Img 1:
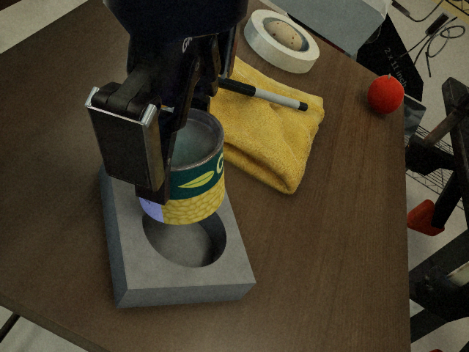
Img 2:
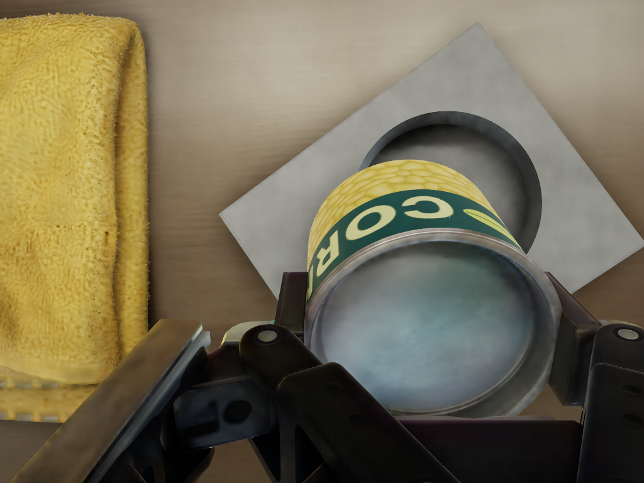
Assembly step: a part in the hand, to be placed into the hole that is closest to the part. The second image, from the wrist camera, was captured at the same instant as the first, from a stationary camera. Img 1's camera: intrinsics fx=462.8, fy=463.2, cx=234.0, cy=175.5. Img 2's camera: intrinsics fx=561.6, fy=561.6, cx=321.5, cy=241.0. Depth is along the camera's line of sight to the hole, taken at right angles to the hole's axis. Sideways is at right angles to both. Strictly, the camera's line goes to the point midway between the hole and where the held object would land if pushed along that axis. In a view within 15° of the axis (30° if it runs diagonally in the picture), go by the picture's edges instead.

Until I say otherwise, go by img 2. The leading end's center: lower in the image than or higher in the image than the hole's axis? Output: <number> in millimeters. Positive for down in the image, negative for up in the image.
15.9

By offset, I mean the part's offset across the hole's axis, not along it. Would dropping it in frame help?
No

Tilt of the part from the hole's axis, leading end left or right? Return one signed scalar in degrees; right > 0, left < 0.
-7

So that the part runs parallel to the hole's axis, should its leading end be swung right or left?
Right

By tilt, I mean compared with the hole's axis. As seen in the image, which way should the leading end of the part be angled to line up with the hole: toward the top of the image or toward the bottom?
bottom

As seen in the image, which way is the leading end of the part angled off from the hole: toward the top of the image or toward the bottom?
top

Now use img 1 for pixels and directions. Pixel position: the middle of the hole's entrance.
[185, 227]

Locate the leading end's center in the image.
[182, 192]

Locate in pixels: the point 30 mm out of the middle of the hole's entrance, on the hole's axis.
[201, 204]

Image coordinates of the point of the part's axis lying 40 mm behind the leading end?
[177, 152]

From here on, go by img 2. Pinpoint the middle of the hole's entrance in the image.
[444, 204]

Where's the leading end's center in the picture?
[402, 249]

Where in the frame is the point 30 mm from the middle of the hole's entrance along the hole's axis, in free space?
[451, 199]

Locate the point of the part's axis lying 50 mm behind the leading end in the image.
[426, 336]

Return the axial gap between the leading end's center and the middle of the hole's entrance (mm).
15.4 mm

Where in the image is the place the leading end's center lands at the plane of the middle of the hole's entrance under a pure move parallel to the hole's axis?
[402, 248]

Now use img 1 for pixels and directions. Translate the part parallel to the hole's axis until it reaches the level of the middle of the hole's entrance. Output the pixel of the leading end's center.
[175, 204]
